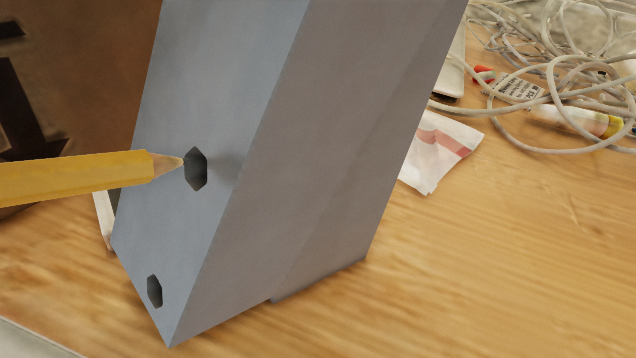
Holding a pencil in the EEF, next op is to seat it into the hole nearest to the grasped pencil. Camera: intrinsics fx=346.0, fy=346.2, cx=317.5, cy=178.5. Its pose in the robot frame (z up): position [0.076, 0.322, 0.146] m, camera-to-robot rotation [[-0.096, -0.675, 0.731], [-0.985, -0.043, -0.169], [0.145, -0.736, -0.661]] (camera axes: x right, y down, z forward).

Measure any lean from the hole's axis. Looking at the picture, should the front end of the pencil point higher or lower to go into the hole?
lower

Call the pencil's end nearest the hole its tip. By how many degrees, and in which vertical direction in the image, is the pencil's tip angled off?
3° up

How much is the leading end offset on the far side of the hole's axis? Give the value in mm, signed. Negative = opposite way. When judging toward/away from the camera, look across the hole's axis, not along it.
-2

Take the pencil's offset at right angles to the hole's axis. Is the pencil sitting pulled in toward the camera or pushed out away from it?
Pulled in toward the camera, 2 mm.

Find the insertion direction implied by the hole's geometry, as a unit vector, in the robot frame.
[0.57, -0.74, -0.34]

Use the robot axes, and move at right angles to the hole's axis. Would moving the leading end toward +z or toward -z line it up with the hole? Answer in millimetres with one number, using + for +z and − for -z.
-3

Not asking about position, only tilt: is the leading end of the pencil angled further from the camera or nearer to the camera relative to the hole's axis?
Nearer

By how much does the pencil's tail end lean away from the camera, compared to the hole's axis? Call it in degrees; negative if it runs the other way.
3

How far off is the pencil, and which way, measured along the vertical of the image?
2 mm toward the top

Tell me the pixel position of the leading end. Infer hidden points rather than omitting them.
(193,160)

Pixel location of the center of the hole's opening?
(195,169)

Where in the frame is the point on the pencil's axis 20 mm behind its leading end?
(107,171)

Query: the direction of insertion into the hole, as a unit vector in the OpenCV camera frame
[0.63, -0.10, 0.77]

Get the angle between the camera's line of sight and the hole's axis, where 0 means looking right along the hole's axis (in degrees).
59

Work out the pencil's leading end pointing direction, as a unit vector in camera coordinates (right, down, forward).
[0.66, -0.16, 0.74]

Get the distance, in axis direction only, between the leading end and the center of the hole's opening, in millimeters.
1

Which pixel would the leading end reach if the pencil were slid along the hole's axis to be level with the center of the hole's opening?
(197,159)

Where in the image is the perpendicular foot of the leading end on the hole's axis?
(190,169)
